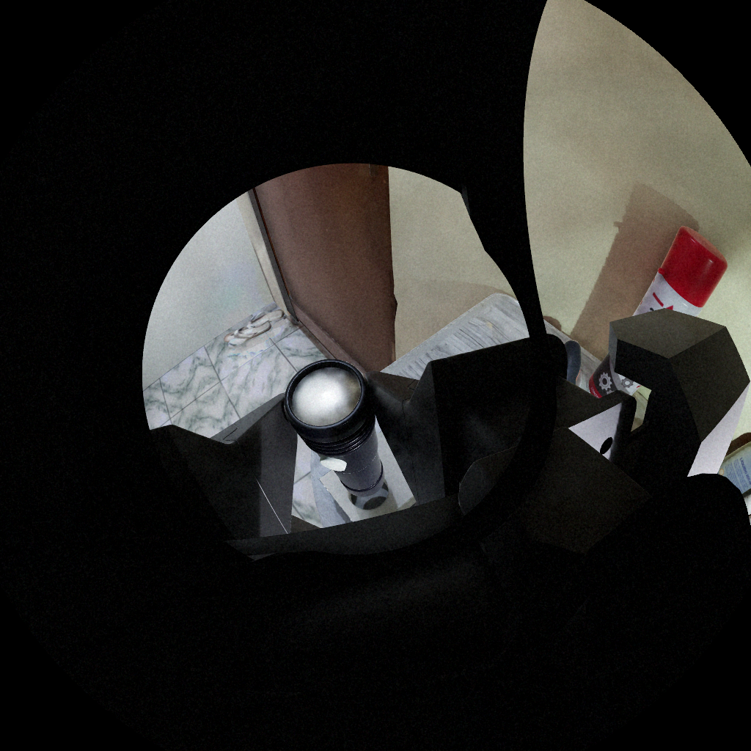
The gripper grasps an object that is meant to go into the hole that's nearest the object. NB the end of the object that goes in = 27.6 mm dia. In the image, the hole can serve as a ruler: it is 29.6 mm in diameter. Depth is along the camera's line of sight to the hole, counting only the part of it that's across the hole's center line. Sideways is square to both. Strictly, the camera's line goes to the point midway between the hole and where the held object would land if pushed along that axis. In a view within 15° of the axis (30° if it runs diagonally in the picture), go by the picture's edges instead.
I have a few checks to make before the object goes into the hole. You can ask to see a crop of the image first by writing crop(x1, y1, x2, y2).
crop(300, 400, 430, 530)
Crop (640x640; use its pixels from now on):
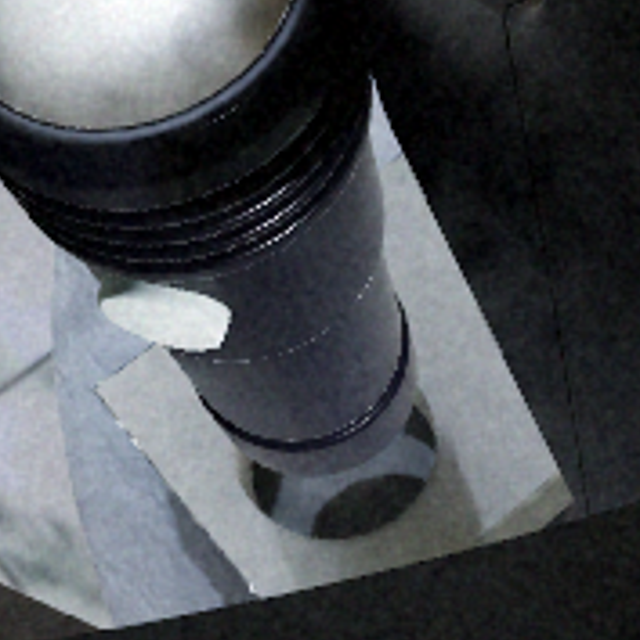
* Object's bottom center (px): [313, 378]
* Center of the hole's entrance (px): [333, 441]
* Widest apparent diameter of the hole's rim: 205 px
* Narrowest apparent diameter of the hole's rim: 193 px
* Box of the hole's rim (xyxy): [231, 345, 436, 539]
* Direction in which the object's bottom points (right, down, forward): [0.09, 0.58, 0.81]

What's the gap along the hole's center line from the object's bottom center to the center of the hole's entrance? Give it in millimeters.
Can't tell exactly from nearly end-on: probably 9 to 31 mm. A side view would settle it.
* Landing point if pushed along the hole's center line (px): [330, 416]

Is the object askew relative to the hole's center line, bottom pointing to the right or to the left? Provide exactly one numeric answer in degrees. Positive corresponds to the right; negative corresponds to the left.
1

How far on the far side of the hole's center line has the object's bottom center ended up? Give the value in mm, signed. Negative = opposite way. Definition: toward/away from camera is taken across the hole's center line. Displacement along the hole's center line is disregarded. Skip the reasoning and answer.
3.7
